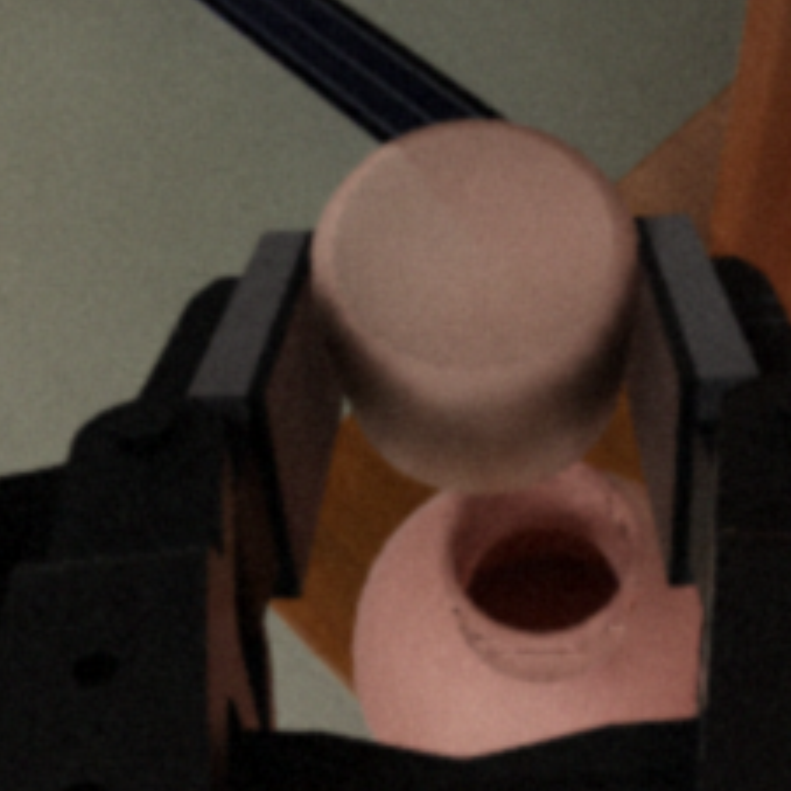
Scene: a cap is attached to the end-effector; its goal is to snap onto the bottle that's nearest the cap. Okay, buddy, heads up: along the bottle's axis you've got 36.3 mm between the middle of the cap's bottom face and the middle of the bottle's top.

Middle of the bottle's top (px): (540, 547)
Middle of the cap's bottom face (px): (483, 361)
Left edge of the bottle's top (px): (436, 556)
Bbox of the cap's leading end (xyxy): [344, 242, 623, 494]
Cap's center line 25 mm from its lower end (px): (474, 255)
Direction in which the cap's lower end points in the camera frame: [0.03, 0.51, 0.86]
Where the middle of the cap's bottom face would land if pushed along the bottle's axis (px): (498, 478)
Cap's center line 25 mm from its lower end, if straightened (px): (468, 242)

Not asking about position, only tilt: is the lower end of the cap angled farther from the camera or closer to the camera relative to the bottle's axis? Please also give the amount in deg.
Farther, 4°

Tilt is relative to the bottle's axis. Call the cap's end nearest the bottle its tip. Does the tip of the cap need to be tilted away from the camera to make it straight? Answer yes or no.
no

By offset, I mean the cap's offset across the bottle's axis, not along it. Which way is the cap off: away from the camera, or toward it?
away

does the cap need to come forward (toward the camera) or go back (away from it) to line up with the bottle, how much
forward, 11.4 mm

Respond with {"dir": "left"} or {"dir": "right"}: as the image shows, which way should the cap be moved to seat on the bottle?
{"dir": "right"}

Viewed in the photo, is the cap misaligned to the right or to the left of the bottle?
Left
